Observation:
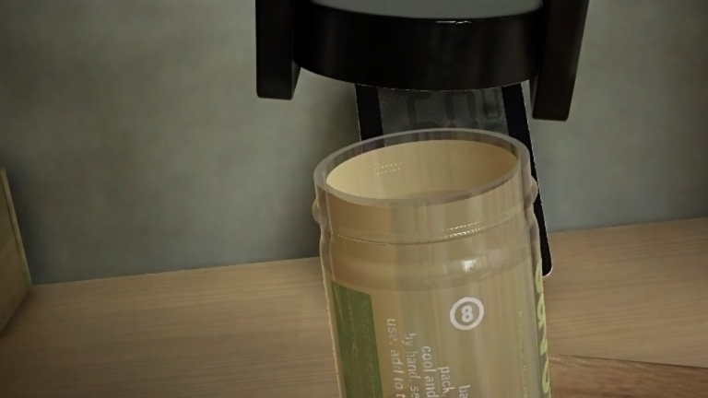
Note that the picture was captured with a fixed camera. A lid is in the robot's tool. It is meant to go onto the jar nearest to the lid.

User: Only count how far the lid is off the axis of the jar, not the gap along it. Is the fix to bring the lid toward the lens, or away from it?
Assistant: Away from the lens, 4 mm.
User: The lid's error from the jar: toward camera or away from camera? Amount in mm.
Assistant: Toward camera, 4 mm.
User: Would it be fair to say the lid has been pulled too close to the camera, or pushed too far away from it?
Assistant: pulled
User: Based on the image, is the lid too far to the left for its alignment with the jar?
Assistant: No
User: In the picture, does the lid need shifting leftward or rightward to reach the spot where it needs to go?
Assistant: It needs shifting leftward.
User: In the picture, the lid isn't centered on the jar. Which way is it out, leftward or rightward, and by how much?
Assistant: Rightward, 1 mm
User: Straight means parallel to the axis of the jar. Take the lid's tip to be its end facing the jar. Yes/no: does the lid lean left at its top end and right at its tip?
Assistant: no
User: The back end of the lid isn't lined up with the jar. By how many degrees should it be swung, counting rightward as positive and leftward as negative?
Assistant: -9°
